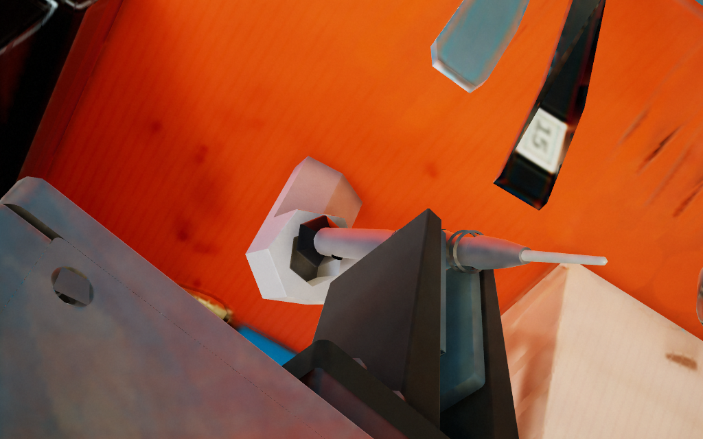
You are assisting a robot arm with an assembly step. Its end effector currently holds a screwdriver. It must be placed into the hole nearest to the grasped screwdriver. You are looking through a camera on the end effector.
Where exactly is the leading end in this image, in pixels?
[317, 240]
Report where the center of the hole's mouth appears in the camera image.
[316, 256]
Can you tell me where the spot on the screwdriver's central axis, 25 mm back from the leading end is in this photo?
[352, 243]
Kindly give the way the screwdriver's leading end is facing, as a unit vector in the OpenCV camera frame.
[-0.41, 0.00, 0.91]
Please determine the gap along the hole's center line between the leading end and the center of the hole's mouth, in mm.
2.5 mm
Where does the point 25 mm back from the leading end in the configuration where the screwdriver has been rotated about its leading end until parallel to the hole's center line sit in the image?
[349, 233]
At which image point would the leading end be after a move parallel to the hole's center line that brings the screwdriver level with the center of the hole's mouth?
[315, 241]
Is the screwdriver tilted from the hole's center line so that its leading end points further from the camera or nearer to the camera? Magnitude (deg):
Nearer, 1°
